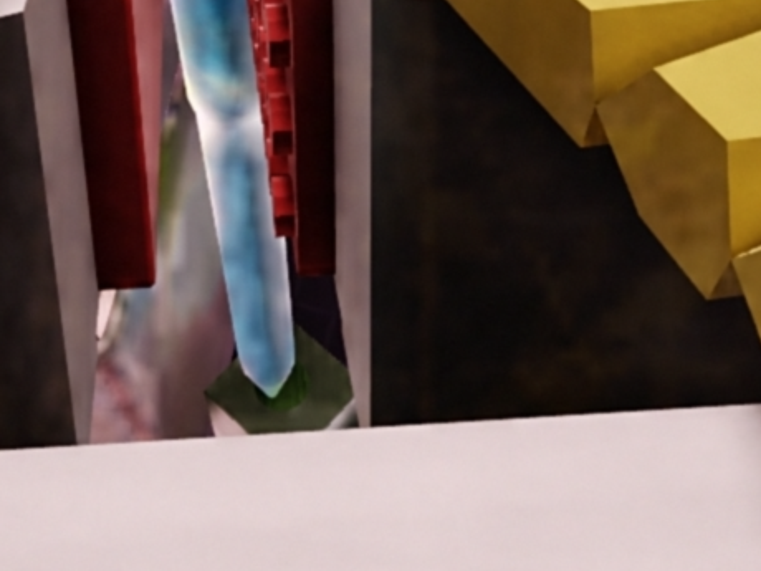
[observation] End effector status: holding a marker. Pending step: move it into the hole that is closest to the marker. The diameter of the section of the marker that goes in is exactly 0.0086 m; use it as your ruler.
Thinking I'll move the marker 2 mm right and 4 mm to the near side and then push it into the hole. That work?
Not yet. That move goes the wrong way. Move the marker 2 mm right and 4 mm to the far side. Then slide it straight in.
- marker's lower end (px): (271, 392)
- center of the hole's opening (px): (281, 382)
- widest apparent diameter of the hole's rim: 56 px
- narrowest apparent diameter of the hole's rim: 54 px
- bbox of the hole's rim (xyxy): [253, 355, 309, 410]
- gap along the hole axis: 7 mm
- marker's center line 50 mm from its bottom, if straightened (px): (250, 256)
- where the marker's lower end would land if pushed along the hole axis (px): (274, 408)
